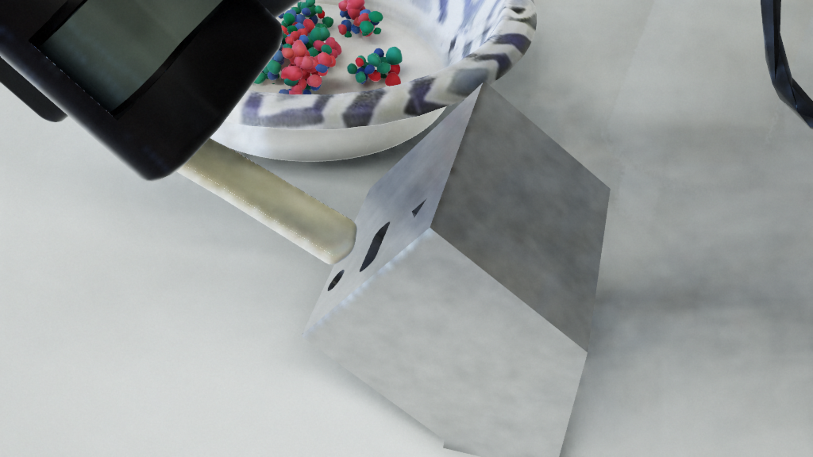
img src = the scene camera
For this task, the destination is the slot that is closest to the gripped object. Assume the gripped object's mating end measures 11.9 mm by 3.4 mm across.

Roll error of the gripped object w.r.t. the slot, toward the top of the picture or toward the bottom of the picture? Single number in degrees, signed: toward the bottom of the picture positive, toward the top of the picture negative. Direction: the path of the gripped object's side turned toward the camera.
11
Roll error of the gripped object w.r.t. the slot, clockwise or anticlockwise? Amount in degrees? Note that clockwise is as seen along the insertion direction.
clockwise, 11°
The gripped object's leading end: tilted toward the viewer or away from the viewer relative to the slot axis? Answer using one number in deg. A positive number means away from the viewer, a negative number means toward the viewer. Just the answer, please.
-7
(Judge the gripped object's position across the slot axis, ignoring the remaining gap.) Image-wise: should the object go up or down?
Up
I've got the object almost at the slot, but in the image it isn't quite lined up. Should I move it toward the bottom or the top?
top
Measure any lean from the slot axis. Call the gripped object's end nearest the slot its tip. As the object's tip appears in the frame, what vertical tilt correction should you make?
Tip tilted down
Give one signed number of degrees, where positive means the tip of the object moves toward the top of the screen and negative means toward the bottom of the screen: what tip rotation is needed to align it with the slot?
-6
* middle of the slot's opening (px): (374, 246)
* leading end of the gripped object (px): (353, 248)
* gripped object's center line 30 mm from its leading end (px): (230, 174)
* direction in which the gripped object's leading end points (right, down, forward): [0.85, 0.52, 0.13]
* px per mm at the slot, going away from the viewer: 1.1
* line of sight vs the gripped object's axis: 85°
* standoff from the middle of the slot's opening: 3.2 mm
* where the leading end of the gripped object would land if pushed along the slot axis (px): (364, 257)
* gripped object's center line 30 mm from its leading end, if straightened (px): (239, 161)
